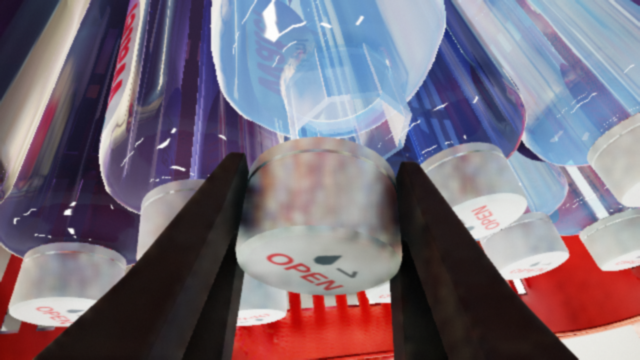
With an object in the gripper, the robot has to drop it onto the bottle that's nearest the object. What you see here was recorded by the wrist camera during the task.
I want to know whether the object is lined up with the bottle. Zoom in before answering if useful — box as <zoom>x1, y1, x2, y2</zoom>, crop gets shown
<zoom>180, 30, 470, 320</zoom>
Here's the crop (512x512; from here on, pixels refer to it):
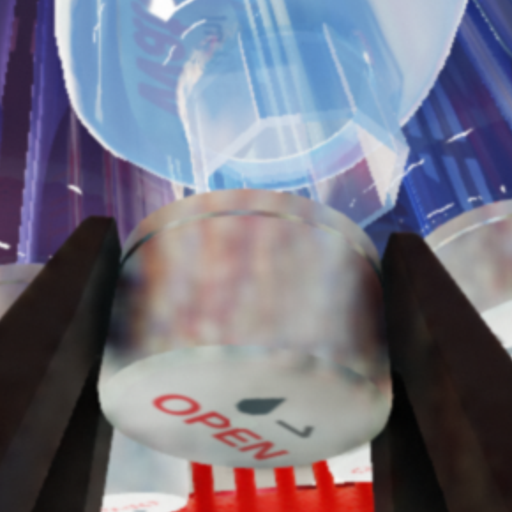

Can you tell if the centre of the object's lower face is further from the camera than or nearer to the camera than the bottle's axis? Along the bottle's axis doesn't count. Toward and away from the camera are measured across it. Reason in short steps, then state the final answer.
Leading end at (250, 275), bottle at (301, 192)
Gap along the axis ≈ 5.5 mm
Pushed straight on, it lands at (244, 240)
Its miss has a component of 34.1 px further from the camera
Scale that way ≈ 4.98 px/mm
Offset = 34.1 / 4.98 = 6.8 mm
So: further

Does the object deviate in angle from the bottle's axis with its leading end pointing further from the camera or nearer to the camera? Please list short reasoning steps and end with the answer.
Leading end at (250, 275)
10 mm back along its center line: (247, 344)
If it were straight, that would be at (263, 345)
The difference has a component of 2.6 px nearer to the camera
At about 4.08 px/mm, that's 2.6 / 4.08 = 0.6 mm
Its back end leans asin(0.6 / 10) = 3° that way, so its leading end points further from the camera
So: further

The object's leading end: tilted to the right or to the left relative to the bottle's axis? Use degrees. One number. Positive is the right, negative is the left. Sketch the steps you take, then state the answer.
Leading end at (250, 275)
10 mm back along its center line: (247, 344)
If it were straight, that would be at (263, 345)
The difference has a component of 15.4 px to the left
At about 8.59 px/mm, that's 15.4 / 8.59 = 1.8 mm
Its back end leans asin(1.8 / 10) = 10° that way, so its leading end points to the right
So: 10

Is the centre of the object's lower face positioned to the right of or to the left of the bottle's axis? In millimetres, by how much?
8.3 mm left

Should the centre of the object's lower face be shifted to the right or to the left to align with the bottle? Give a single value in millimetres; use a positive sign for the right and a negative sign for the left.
8.3
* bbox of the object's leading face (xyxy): [122, 185, 380, 340]
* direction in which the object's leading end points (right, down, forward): [0.04, -0.80, 0.60]
